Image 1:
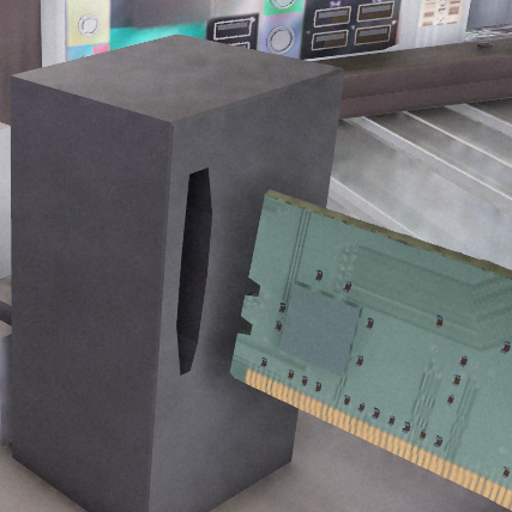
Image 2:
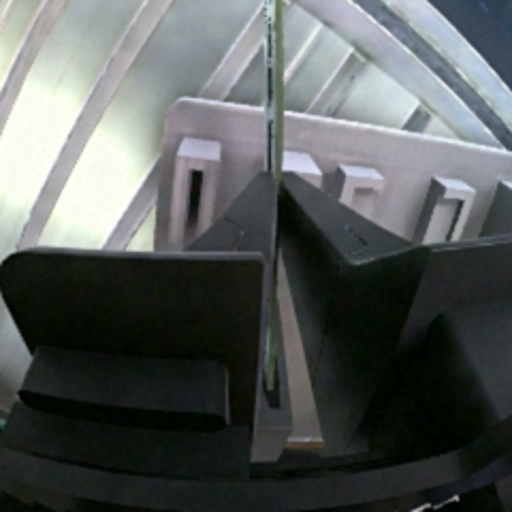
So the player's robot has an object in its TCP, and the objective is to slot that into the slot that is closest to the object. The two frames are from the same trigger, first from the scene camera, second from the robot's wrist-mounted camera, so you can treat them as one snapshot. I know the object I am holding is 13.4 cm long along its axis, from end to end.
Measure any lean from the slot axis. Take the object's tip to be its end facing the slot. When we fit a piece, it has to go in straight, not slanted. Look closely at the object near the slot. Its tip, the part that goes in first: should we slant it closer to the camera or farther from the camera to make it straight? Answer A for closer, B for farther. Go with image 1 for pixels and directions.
B
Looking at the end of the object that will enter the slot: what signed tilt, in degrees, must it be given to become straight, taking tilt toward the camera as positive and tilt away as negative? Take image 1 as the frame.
-10.6°
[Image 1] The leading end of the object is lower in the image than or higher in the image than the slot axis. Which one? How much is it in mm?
Higher, 1.5 mm
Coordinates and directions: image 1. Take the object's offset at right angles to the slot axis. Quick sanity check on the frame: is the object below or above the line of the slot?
Above
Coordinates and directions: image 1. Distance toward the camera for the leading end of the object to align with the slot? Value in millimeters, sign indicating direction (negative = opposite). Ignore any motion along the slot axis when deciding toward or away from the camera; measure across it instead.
2.5
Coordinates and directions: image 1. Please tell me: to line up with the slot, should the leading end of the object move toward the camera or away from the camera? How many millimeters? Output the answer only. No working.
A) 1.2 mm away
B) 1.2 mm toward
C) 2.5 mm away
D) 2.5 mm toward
D
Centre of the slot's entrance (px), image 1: (193, 276)
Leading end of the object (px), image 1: (247, 287)
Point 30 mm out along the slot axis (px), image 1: (379, 355)
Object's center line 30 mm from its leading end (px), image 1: (460, 374)
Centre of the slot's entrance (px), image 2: (270, 373)
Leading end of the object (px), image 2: (267, 361)
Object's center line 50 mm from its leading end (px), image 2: (272, 241)
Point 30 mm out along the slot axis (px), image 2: (289, 317)
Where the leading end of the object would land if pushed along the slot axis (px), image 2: (263, 373)
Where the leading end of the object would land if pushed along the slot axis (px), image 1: (206, 270)
